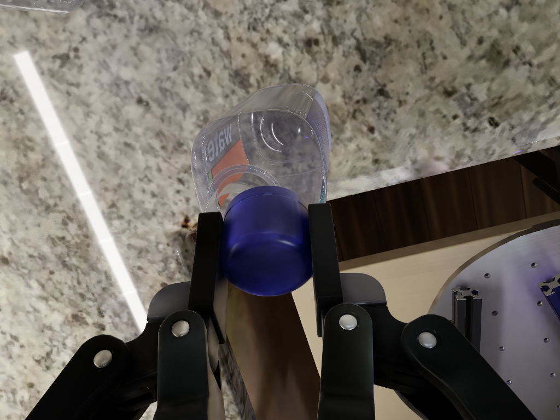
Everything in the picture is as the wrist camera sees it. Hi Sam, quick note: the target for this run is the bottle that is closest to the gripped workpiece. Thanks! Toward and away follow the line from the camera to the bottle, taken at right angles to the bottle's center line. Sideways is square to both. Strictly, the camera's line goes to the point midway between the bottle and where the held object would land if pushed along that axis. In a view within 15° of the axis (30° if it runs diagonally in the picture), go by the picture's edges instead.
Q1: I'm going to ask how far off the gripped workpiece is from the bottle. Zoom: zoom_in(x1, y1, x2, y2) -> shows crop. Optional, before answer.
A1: zoom_in(170, 120, 400, 350)
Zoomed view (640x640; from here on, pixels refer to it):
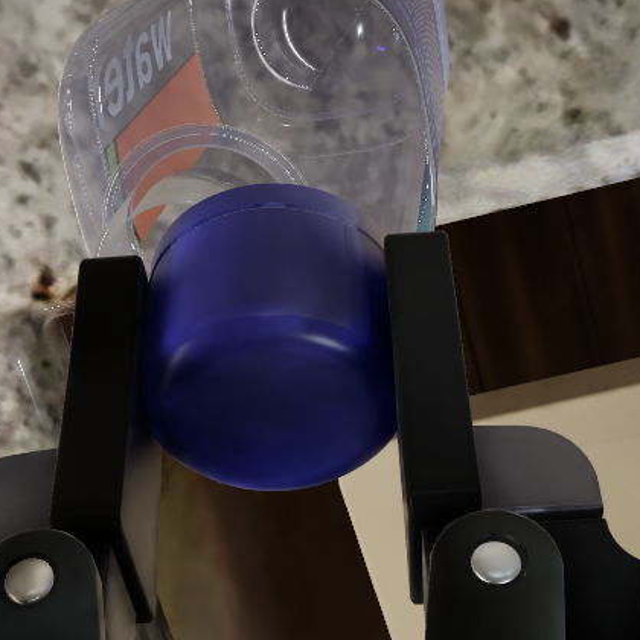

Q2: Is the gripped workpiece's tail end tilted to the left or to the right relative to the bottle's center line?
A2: Right

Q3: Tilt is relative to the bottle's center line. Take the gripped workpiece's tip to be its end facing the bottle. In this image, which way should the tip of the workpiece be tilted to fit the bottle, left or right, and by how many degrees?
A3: Right, 15 degrees

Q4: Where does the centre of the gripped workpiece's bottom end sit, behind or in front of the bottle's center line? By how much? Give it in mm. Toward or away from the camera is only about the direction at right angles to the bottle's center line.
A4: 10.8 mm in front

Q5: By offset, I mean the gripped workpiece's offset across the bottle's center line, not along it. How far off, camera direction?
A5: 10.8 mm too close to the camera.

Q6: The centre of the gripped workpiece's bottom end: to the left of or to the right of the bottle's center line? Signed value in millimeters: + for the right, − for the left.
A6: 10.7

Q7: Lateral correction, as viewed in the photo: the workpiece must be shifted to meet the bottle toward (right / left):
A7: Left

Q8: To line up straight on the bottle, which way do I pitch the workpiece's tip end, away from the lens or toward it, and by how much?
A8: Away from the lens, 15°

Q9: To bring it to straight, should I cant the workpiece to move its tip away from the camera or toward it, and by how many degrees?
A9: Tip away from the camera, 15°
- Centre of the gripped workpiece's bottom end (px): x=274, y=278
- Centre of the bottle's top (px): x=183, y=278
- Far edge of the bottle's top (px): x=148, y=353
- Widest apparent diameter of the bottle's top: 186 px
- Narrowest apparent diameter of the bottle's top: 164 px
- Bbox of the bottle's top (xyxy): [92, 191, 274, 362]
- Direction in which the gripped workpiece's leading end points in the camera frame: [-0.02, -0.66, 0.75]
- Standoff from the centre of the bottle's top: 11.1 mm
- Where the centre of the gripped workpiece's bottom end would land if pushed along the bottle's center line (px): x=286, y=246
